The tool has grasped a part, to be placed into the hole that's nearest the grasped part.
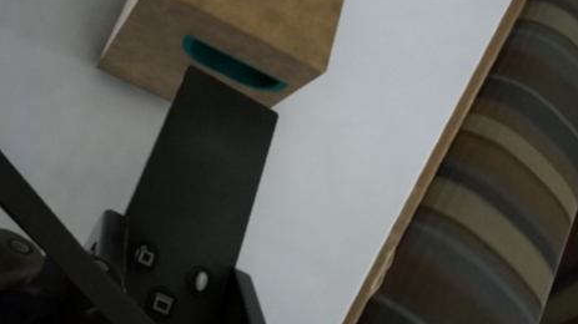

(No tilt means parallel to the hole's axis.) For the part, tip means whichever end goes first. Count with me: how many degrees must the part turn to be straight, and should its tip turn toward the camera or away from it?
9.5 degrees, toward the camera.
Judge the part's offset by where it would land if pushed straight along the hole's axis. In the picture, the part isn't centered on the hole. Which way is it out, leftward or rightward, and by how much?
Rightward, 2 mm
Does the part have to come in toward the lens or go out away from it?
out
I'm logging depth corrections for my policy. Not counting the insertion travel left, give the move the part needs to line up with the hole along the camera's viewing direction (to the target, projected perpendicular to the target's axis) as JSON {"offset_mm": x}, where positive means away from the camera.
{"offset_mm": 11}
